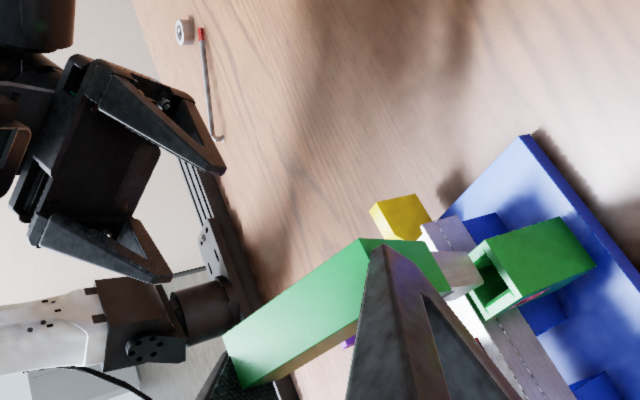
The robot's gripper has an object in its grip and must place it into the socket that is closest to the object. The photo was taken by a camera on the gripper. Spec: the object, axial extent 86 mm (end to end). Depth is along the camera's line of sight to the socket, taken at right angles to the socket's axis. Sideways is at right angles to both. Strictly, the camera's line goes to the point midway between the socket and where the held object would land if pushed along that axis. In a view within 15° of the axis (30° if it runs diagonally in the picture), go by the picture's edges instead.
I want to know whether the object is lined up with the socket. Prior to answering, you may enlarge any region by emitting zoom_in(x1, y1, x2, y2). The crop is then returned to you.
zoom_in(380, 220, 540, 380)
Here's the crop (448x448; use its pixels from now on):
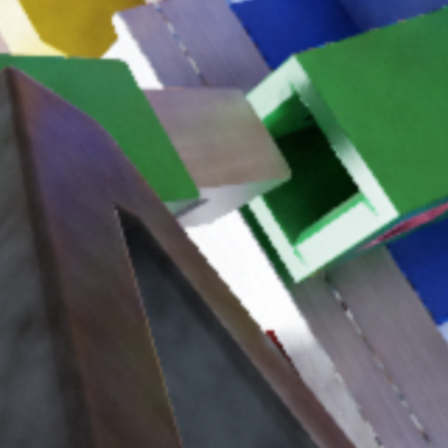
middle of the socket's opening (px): (294, 171)
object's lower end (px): (239, 155)
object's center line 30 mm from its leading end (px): (152, 163)
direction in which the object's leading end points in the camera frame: [0.60, 0.09, 0.80]
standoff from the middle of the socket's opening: 8.2 mm
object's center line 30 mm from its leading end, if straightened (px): (81, 211)
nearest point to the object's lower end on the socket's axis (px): (255, 185)
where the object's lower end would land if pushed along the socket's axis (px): (278, 141)

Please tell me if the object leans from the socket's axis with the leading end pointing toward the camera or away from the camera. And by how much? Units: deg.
away, 26°

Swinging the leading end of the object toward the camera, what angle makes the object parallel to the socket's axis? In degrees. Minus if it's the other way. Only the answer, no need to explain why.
26

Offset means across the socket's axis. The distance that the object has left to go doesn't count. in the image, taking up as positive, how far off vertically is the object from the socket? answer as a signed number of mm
+4.7 mm

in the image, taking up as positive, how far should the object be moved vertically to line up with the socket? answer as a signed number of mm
-4.7 mm

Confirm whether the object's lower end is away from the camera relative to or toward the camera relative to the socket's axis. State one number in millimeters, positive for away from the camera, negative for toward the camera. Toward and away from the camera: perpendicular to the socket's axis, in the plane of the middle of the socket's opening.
0.6
